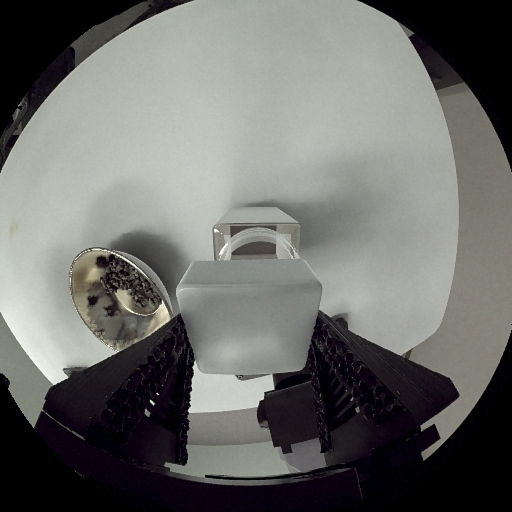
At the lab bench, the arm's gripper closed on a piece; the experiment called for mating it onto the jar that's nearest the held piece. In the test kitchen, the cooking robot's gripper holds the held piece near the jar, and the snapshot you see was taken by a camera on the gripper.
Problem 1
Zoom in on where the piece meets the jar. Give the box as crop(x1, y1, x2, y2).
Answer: crop(170, 190, 340, 360)
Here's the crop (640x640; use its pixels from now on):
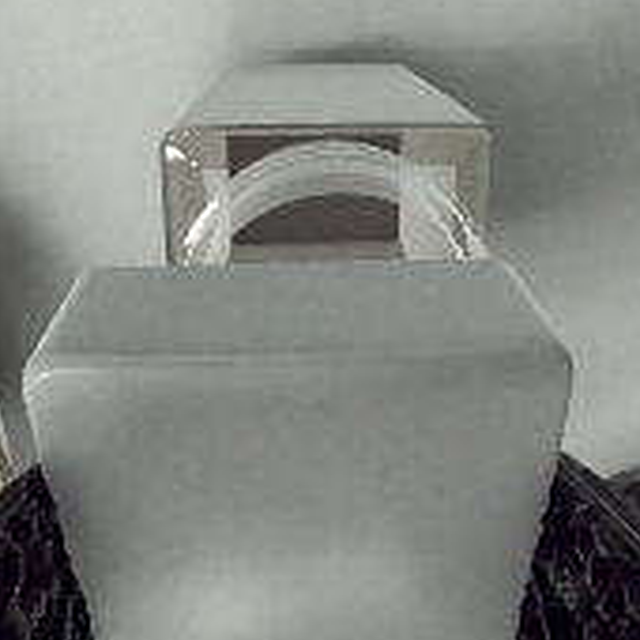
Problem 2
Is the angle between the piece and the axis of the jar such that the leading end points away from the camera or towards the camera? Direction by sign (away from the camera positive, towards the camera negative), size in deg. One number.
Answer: -2
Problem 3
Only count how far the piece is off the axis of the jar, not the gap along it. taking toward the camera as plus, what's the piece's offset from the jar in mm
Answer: -11.6 mm
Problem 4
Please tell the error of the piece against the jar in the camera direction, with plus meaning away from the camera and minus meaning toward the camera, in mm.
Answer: +11.6 mm
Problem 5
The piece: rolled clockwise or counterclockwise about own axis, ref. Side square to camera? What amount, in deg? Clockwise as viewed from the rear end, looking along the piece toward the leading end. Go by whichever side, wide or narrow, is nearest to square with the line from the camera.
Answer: 0°
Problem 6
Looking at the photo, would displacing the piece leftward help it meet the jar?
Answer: No
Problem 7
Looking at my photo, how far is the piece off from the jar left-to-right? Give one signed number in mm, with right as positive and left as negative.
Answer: -7.1 mm
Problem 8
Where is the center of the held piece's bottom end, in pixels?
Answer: (300, 447)
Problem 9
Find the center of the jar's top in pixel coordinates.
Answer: (338, 337)
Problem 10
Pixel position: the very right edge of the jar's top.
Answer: (503, 322)
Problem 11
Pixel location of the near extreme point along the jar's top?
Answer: (328, 172)
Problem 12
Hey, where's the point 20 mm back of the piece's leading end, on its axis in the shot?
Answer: (303, 543)
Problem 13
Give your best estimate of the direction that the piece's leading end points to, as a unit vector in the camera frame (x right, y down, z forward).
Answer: [-0.05, -0.37, 0.93]
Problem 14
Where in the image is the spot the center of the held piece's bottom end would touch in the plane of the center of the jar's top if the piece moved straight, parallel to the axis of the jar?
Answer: (298, 404)
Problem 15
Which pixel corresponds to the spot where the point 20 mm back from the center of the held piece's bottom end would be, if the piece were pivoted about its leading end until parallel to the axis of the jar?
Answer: (302, 539)
